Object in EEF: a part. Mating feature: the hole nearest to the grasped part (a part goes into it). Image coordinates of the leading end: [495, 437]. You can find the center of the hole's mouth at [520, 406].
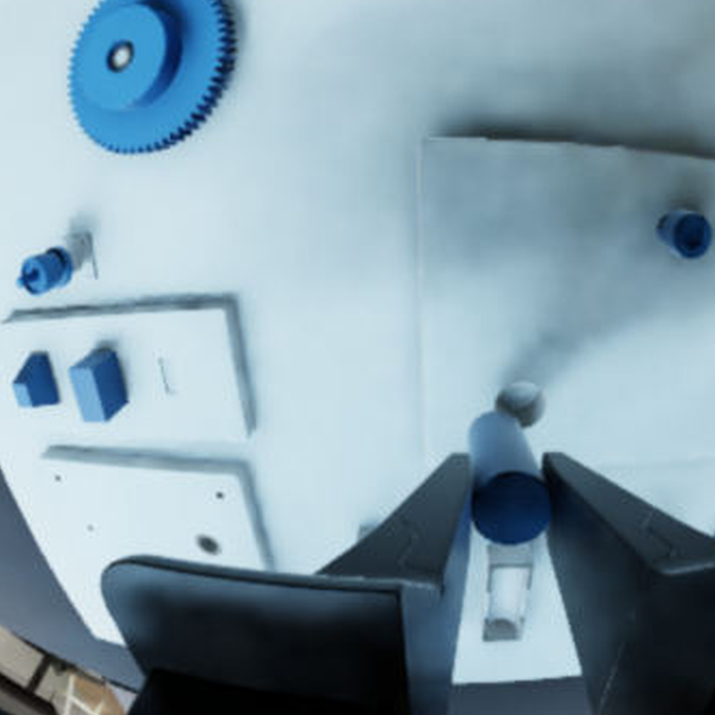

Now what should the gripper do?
Tilt the part's rear end 15° further from the camera, pivoting on its leading end. Shift the part 10 mm to the right and 3 mm further from the camera. Then slide it straight in.
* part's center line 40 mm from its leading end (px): [508, 492]
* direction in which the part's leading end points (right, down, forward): [0.03, -0.15, 0.99]
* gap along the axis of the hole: 19 mm
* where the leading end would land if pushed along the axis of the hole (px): [489, 405]
